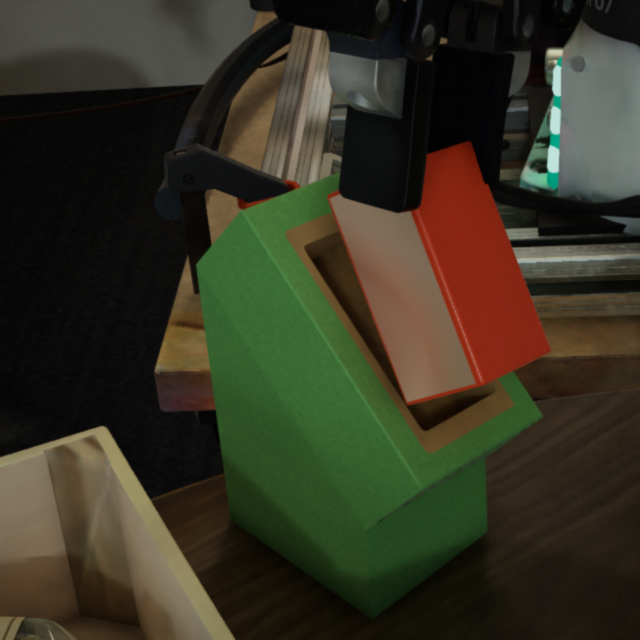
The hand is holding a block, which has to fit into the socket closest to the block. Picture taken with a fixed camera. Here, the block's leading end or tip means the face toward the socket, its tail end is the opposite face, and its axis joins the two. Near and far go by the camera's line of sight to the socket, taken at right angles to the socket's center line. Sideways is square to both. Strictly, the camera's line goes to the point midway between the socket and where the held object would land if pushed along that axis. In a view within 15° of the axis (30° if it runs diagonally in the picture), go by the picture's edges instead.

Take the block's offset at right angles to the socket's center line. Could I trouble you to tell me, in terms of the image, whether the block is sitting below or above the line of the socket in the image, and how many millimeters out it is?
Above, 6.4 mm

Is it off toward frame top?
Yes

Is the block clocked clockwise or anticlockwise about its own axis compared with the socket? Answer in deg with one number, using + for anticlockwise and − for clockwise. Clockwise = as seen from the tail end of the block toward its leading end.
-2.2

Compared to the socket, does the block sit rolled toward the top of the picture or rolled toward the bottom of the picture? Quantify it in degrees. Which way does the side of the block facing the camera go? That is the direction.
Up, 2.2°

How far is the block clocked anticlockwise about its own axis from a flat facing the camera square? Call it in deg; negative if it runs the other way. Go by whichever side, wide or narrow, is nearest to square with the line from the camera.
+1.4

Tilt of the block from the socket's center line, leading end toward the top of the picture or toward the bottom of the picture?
Up

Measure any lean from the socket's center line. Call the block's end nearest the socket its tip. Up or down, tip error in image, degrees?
Up 16.1°

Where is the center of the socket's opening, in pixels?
(400, 319)

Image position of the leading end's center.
(401, 286)

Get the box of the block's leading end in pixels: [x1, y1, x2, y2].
[324, 171, 475, 407]

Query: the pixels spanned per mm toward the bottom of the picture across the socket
3.6

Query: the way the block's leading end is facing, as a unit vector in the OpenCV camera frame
[-0.62, 0.22, 0.75]

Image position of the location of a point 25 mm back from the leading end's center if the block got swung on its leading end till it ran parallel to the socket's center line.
(449, 241)

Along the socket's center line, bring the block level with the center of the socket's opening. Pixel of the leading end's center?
(383, 303)
